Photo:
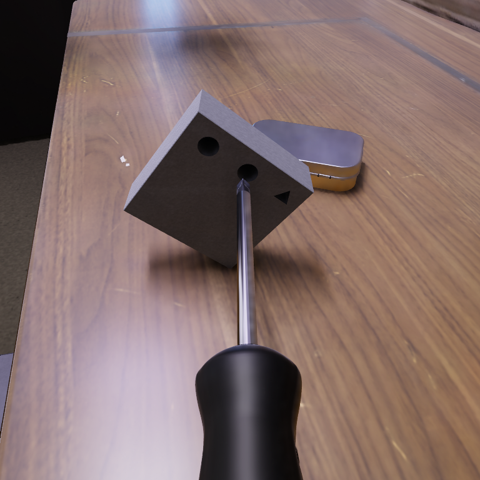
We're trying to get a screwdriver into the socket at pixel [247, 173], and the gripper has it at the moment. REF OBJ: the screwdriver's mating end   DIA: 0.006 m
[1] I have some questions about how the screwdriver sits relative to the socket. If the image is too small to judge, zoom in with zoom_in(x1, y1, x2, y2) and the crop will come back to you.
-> zoom_in(160, 70, 310, 220)
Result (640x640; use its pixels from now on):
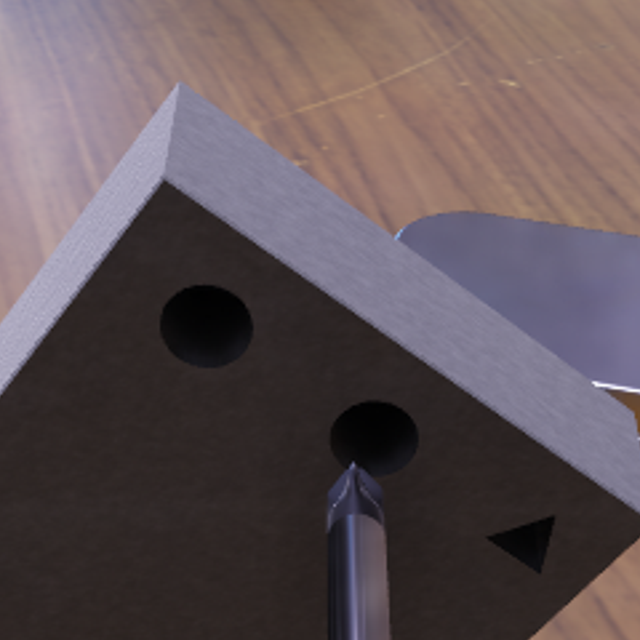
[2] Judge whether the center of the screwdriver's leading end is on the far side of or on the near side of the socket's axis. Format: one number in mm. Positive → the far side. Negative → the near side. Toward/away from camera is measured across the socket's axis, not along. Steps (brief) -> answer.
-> Leading end at (354, 469), socket at (374, 439)
Gap along the axis ≈ 23.9 mm
Pushed straight in, it lands at (354, 357)
Its miss has a component of 82.6 px to the near side
Scale that way ≈ 7.19 px/mm
Offset = 82.6 / 7.19 = 11.5 mm
=> -11.5
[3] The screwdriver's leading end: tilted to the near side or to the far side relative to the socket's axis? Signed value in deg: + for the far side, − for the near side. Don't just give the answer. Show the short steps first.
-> Leading end at (354, 469)
20 mm back along its center line: (356, 570)
If it were straight, that would be at (354, 580)
The difference has a component of 9.7 px to the near side
At about 7.99 px/mm, that's 9.7 / 7.99 = 1.2 mm
Its tail end leans asin(1.2 / 20) = 3° that way, so its leading end points to the far side
=> 3
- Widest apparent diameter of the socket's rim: 89 px
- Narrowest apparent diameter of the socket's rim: 75 px
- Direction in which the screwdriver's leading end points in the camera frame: [-0.01, -0.61, 0.79]
